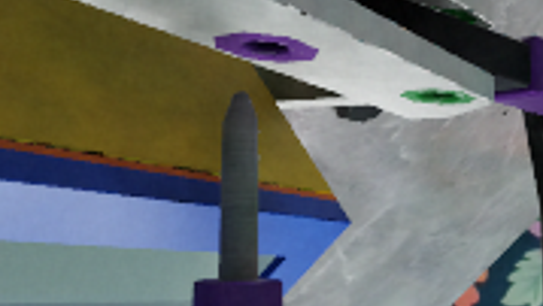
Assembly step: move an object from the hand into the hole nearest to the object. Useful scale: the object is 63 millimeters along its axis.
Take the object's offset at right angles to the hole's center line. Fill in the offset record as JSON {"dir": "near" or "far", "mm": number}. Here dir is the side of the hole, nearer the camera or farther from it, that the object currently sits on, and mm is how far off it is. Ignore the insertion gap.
{"dir": "far", "mm": 3.3}
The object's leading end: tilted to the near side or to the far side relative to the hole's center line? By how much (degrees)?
far side, 2°
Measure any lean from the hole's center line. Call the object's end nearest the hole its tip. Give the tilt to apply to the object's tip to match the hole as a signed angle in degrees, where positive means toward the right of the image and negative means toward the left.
+7°
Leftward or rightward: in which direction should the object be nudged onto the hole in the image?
Rightward
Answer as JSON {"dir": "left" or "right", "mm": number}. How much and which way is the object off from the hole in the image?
{"dir": "left", "mm": 3.1}
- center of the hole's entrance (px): (265, 48)
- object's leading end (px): (241, 93)
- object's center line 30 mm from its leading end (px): (238, 293)
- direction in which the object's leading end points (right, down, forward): [-0.01, -0.93, 0.37]
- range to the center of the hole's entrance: 10.3 cm
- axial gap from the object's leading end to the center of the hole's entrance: 7.2 mm
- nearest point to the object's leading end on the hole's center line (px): (260, 91)
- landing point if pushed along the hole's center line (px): (246, 51)
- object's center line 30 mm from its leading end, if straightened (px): (215, 291)
